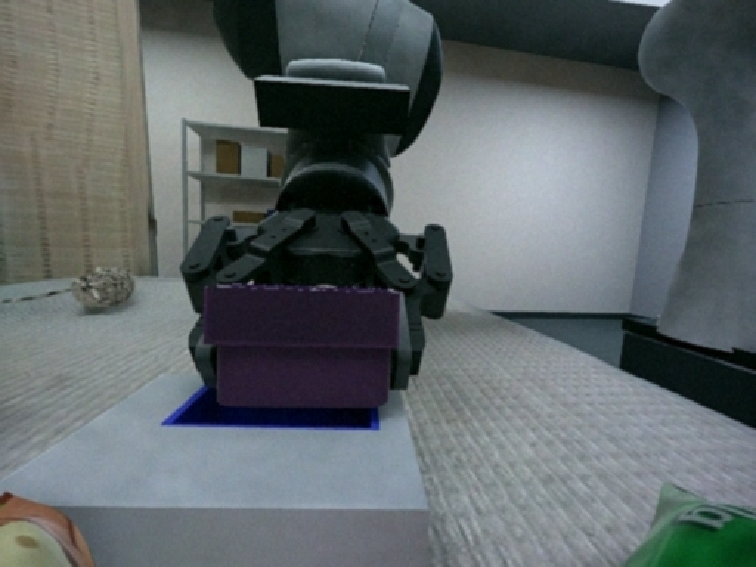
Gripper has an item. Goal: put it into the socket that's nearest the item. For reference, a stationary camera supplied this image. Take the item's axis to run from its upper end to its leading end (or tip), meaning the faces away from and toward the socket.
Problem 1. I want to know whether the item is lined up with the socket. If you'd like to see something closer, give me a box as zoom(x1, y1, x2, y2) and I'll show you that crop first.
zoom(50, 137, 480, 567)
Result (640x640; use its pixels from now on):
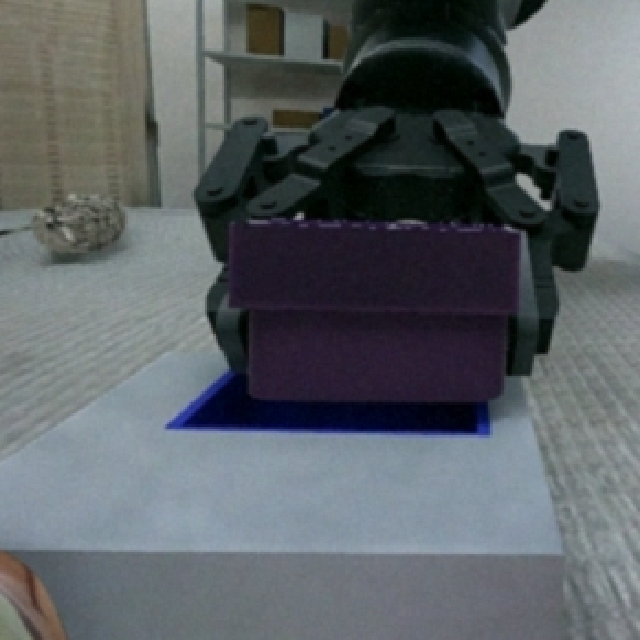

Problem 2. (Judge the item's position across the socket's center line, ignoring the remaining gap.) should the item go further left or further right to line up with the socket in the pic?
further left

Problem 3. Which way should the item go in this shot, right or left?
It should go left.

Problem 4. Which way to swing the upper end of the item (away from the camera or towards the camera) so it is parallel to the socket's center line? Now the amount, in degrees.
towards, 6 degrees

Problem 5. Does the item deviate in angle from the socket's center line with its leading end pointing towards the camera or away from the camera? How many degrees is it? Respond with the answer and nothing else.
towards, 6 degrees

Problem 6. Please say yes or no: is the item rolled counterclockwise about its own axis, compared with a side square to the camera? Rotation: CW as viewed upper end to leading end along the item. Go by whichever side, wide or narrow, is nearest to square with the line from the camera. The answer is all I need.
no

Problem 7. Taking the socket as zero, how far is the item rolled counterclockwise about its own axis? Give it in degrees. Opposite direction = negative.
1

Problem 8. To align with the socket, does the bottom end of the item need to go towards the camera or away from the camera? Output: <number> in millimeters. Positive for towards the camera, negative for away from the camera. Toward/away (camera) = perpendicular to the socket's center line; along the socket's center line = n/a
-2.0

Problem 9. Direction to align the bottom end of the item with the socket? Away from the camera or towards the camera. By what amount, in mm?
away, 2.0 mm

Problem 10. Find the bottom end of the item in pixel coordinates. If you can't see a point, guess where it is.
(382, 380)

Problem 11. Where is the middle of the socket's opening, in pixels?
(348, 394)

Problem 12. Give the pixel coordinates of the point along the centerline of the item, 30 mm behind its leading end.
(386, 260)

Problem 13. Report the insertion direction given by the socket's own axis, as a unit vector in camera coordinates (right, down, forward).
[-0.05, 0.99, 0.12]

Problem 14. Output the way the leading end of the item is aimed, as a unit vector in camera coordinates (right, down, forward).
[-0.03, 1.00, 0.02]

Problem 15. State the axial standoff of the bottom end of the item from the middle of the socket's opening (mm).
4.1 mm

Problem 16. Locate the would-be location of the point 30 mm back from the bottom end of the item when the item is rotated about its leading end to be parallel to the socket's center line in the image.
(386, 262)

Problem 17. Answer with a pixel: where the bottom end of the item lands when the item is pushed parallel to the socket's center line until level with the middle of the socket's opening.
(382, 396)

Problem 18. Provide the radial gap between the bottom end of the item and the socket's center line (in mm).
8.5 mm
